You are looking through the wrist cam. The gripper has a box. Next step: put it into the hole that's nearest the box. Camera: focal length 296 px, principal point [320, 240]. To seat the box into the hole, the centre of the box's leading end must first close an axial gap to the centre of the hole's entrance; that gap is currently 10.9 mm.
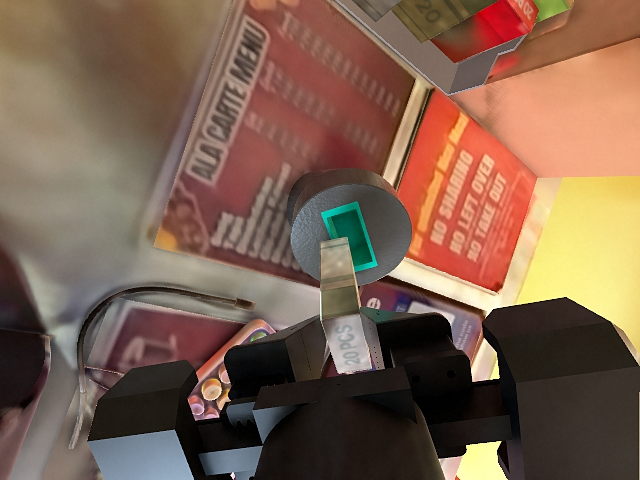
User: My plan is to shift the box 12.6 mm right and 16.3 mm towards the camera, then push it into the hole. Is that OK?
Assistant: No. Roll the box 7° counterclockwise, as seen from its tail end. Then make that move, and push it straight in.
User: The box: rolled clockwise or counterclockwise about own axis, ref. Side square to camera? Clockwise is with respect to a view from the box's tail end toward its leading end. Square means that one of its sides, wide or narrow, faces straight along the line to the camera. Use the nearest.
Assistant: counterclockwise
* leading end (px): [339, 264]
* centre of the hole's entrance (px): [350, 240]
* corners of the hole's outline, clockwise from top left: [326, 218], [356, 208], [373, 261], [346, 269]
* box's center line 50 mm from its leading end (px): [343, 306]
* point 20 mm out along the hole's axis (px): [353, 253]
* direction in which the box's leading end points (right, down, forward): [-0.01, -0.54, 0.84]
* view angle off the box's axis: 38°
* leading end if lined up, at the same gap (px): [351, 247]
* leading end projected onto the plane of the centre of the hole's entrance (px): [338, 257]
